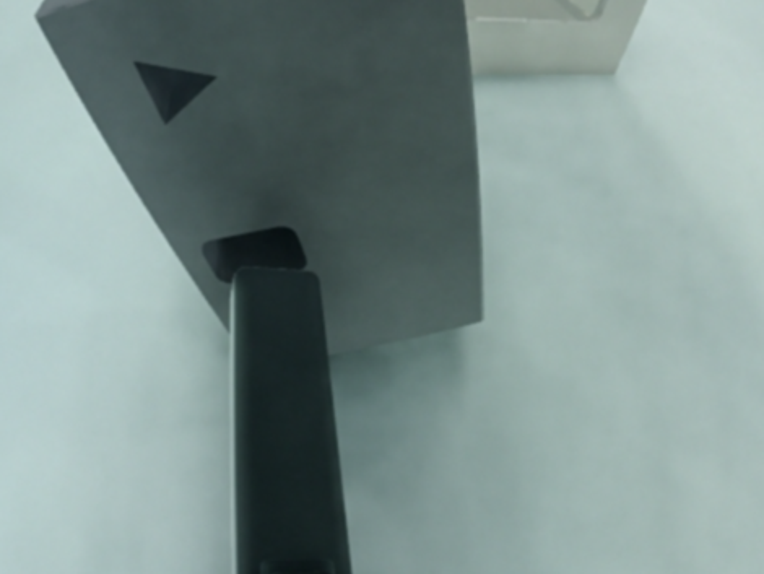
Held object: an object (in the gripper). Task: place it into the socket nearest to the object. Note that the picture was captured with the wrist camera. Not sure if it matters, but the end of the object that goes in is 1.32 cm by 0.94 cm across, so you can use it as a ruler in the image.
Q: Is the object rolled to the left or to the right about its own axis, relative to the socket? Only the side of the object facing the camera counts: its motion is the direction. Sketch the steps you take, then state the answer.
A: Across its leading end, its midline runs from (232, 278) to (314, 282)
Matched to the socket, that would run from (234, 288) to (314, 272)
So it's rolled about 23° to the right
So: Right
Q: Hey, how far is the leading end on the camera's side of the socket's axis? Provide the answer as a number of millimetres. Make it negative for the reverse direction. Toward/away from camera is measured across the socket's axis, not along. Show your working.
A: Leading end at (273, 280), socket at (254, 256)
Gap along the axis ≈ 6.6 mm
Pushed straight in, it lands at (272, 248)
Its miss has a component of 8.0 px nearer to the camera
Scale that way ≈ 3.75 px/mm
Offset = 8.0 / 3.75 = 2.1 mm
So: 2.1
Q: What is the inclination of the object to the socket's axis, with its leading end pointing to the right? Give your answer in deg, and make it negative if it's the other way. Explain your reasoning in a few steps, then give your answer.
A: Leading end at (273, 280)
30 mm back along its center line: (283, 463)
If it were straight, that would be at (281, 465)
The difference has a component of 1.8 px to the right
At about 7.91 px/mm, that's 1.8 / 7.91 = 0.2 mm
Its tail end leans asin(0.2 / 30) = 0° that way
So: 0
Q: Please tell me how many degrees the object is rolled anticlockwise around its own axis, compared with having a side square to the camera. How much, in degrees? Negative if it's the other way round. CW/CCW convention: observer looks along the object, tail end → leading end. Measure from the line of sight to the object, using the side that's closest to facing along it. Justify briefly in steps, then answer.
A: Across its leading end, its midline runs from (232, 278) to (314, 282)
Square to the camera, that would run from (232, 282) to (315, 278)
So it's rolled about 8° clockwise
So: -8
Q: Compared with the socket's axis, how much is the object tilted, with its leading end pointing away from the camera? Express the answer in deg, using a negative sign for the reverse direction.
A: 1
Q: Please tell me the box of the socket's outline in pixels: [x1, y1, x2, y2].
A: [195, 223, 311, 285]
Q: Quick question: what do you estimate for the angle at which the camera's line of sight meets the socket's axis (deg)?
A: 52 deg
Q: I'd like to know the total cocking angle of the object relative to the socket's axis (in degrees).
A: 1 deg
